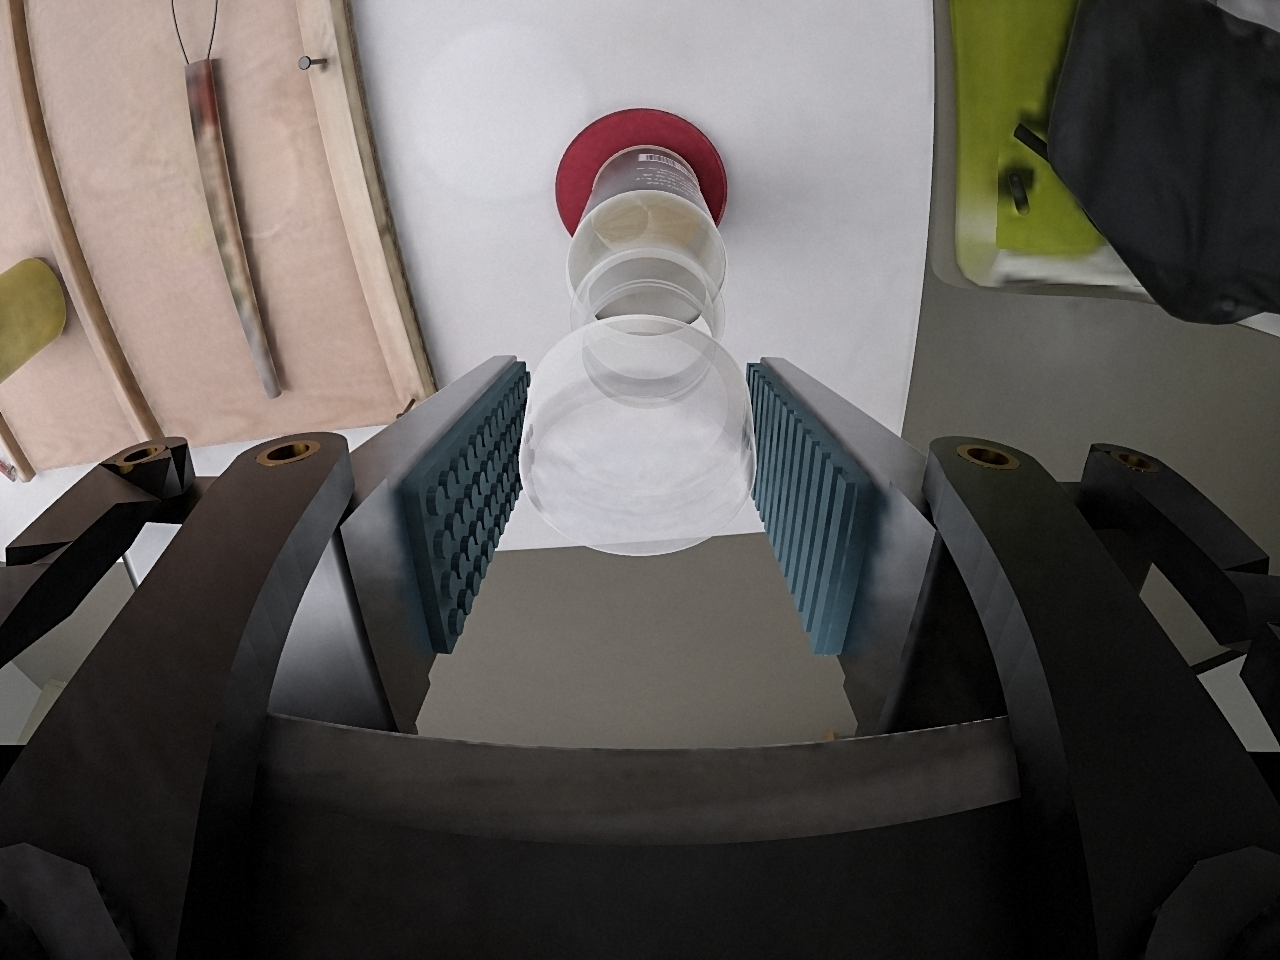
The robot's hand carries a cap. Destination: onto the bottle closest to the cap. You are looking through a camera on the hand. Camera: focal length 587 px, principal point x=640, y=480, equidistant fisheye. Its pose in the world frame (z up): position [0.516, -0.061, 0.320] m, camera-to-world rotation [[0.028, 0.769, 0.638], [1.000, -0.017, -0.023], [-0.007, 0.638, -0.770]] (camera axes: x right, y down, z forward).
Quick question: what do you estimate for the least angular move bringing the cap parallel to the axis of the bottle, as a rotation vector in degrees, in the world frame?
[-1, -3, 0]

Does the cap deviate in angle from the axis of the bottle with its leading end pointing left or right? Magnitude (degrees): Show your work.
Leading end at x=639, y=410
20 mm back along its center line: x=637, y=481
If it were straight, that would be at x=638, y=476
The difference has a component of 0.9 px left
At about 6.09 px/mm, that's 0.9 / 6.09 = 0.1 mm
Its rear end leans asin(0.1 / 20) = 0° that way
=> 0°

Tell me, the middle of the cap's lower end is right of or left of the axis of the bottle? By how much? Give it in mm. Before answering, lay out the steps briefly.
Leading end at x=639, y=410, bottle at x=648, y=348
Gap along the axis ≈ 35.3 mm
Pushed straight on, it lands at x=640, y=331
Its miss has a component of 7.9 px left
Scale that way ≈ 4.11 px/mm
Offset = 7.9 / 4.11 = 1.9 mm
=> 1.9 mm left

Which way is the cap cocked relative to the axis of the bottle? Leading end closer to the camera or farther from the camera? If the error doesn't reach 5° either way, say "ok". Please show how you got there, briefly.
If it were straight, the cap would be seen about 33° from end-on
It's seen about 36° from end-on
Its rear end leans 36 - 33 = 3° farther from the camera, so its leading end points closer to the camera
=> ok

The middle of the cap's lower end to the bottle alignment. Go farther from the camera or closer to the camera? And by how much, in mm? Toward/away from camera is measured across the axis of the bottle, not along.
4.6 mm farther

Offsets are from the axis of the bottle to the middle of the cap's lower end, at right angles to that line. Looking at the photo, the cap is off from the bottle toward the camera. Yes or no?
Yes

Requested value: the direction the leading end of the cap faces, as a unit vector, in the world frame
[-0.06, 0.01, -1.00]
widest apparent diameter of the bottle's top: 136 px
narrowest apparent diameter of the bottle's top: 119 px
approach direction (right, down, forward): [0.01, -0.64, 0.77]
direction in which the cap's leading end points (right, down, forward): [0.01, -0.68, 0.73]
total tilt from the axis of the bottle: 3°
